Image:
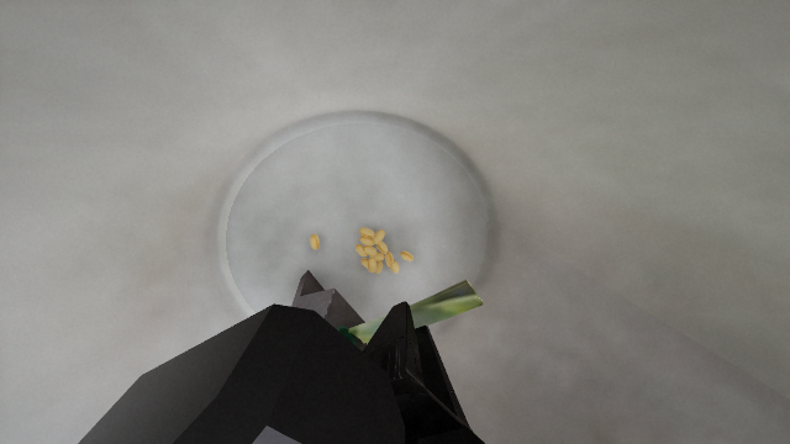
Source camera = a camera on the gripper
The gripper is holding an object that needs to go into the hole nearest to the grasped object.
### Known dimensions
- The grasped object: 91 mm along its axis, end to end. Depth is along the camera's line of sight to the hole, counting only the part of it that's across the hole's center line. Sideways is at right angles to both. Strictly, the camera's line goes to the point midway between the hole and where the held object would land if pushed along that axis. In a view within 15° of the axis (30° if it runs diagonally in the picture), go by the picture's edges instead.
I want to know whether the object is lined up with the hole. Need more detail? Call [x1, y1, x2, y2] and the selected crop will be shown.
[290, 260, 450, 420]
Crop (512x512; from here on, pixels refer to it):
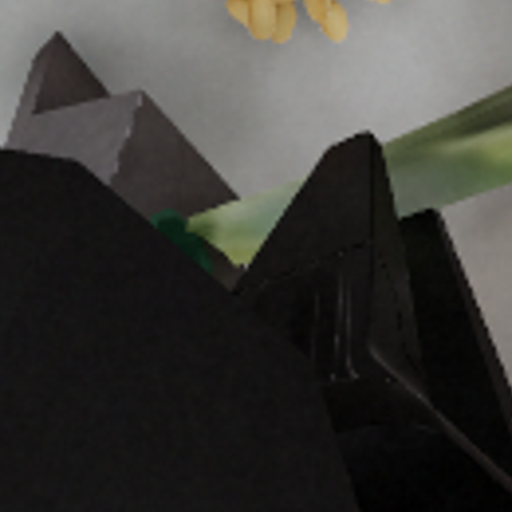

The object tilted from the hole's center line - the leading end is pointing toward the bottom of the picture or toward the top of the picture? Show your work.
Leading end at [211, 238]
50 mm back along its center line: [401, 165]
If it were straight, that would be at [420, 203]
The difference has a component of 39.5 px toward the top of the picture
At about 5.28 px/mm, that's 39.5 / 5.28 = 7.5 mm
Its back end leans asin(7.5 / 50) = 9° that way, so its leading end points toward the bottom of the picture
Answer: down

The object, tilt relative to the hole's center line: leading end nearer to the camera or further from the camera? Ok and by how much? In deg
6° further

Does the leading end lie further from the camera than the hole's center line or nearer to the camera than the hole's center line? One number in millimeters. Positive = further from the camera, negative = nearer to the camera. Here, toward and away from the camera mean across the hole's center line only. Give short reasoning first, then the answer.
Leading end at [211, 238], hole at [183, 248]
Gap along the axis ≈ 1.4 mm
Pushed straight in, it lands at [206, 239]
Its miss has a component of 23.9 px further from the camera
Scale that way ≈ 2.52 px/mm
Offset = 23.9 / 2.52 = 9.5 mm
Answer: 9.5
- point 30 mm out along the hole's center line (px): [308, 227]
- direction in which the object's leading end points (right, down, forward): [-0.83, 0.45, 0.32]
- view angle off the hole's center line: 56°
